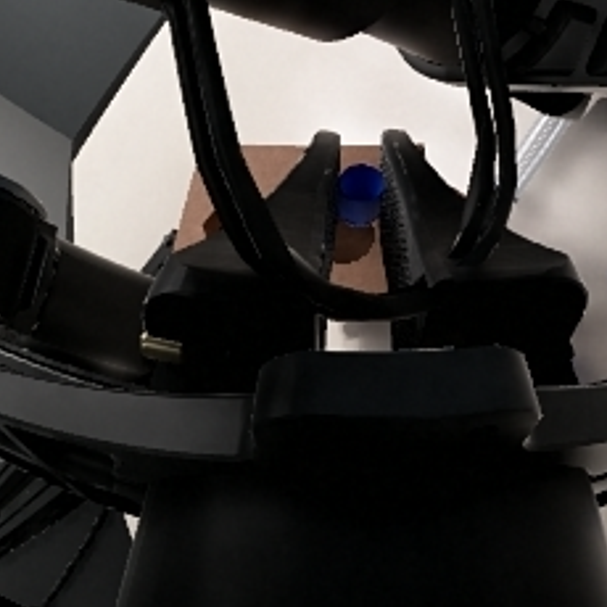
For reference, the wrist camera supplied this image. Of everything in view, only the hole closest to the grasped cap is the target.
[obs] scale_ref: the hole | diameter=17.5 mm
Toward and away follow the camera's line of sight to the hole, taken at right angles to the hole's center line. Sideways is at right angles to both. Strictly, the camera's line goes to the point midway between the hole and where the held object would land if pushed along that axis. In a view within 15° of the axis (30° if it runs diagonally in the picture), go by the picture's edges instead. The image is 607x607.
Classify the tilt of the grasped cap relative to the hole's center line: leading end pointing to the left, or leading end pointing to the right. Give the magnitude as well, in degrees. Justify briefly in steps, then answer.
Leading end at (358, 211)
10 mm back along its center line: (360, 194)
If it were straight, that would be at (351, 198)
The difference has a component of 9.7 px to the right
At about 3.87 px/mm, that's 9.7 / 3.87 = 2.5 mm
Its tail end leans asin(2.5 / 10) = 14° that way, so its leading end points to the left
=> 14 degrees left
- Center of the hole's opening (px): (345, 235)
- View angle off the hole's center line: 21 degrees
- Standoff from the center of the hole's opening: 11.7 mm
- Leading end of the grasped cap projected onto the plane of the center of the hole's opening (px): (366, 224)
